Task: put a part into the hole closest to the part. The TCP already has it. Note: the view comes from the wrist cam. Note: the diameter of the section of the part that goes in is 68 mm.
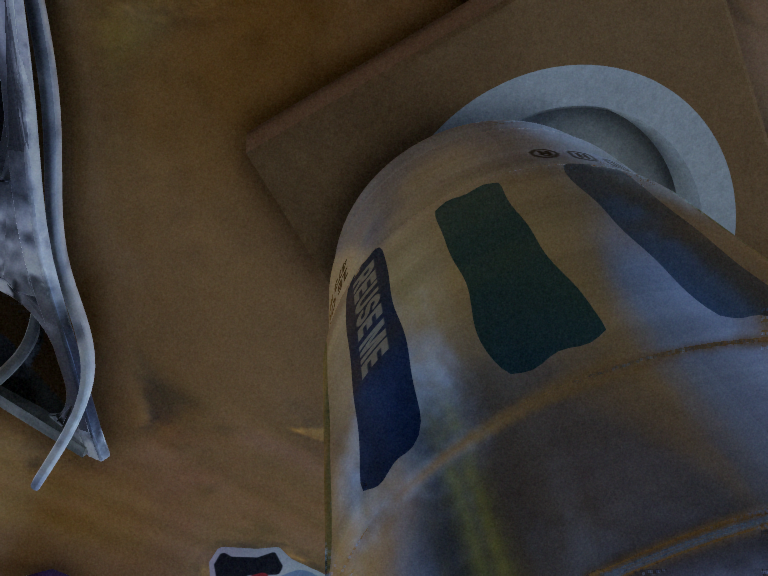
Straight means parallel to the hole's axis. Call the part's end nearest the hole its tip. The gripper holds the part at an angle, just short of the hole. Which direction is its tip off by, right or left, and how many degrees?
Right, 2 degrees
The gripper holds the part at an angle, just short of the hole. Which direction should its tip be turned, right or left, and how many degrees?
Left, 2 degrees
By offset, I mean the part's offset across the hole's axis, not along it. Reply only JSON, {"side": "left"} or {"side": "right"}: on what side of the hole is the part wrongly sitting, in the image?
{"side": "left"}
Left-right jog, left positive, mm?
-22.0 mm
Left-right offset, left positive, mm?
22.0 mm
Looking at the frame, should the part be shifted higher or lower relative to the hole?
Lower
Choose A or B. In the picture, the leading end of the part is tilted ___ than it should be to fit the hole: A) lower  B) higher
B
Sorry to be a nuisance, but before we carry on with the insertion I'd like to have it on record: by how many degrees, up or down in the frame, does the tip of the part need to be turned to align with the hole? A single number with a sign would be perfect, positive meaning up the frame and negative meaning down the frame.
-11°
